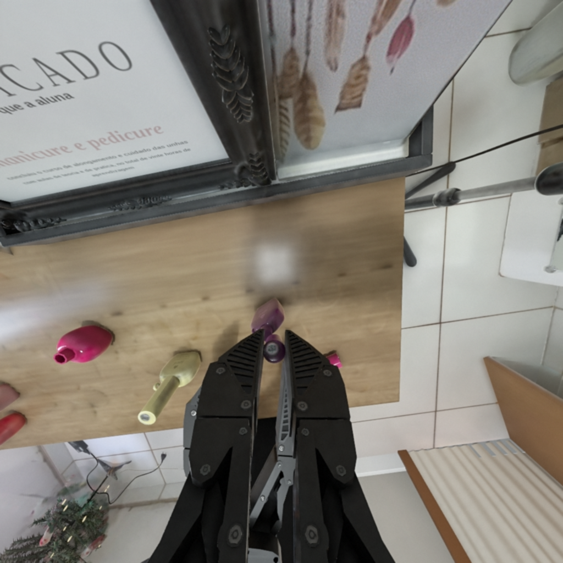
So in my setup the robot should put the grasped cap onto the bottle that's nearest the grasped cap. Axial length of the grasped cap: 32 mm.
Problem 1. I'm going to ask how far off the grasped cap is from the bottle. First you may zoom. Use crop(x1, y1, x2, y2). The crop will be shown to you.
crop(220, 310, 320, 410)
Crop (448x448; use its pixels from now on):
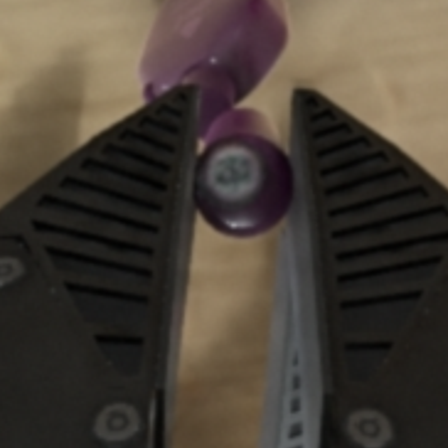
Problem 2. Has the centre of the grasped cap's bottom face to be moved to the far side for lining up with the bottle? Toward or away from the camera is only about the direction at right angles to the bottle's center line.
no
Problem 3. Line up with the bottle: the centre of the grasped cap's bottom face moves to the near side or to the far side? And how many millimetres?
near side, 4.2 mm
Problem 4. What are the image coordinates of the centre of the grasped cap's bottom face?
(243, 144)
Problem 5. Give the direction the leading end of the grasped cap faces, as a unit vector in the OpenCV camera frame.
[-0.04, 0.08, 1.00]
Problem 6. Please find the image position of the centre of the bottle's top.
(205, 112)
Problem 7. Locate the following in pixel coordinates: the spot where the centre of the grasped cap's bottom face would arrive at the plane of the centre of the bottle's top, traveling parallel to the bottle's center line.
(243, 133)
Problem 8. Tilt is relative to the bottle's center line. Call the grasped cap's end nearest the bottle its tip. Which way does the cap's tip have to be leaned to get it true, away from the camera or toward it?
Toward
